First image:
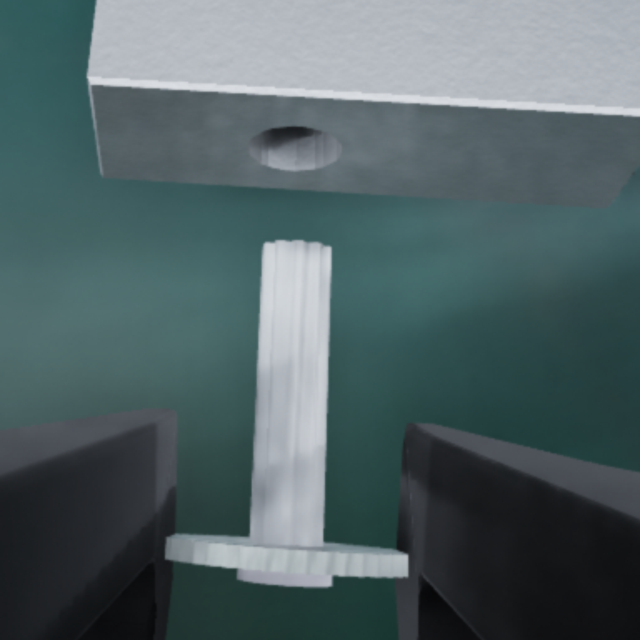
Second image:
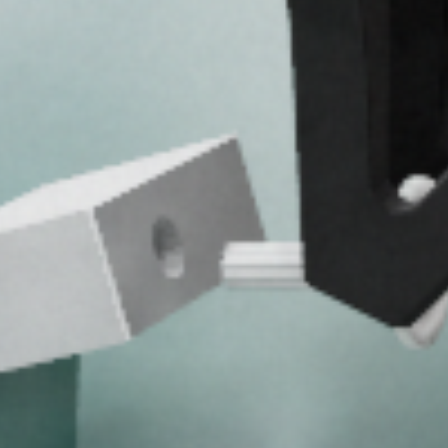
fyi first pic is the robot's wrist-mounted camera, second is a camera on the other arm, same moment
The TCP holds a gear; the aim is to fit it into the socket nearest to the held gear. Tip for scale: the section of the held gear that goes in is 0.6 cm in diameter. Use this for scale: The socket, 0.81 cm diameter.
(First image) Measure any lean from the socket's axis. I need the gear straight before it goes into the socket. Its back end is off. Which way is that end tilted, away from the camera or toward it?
Away from the camera.

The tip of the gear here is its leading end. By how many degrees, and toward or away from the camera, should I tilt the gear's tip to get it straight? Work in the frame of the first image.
11.9 degrees, away from the camera.

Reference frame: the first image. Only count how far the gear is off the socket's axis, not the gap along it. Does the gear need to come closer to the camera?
Yes.

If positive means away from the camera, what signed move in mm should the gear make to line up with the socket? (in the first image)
-4 mm

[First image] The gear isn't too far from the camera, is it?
Yes, it is.
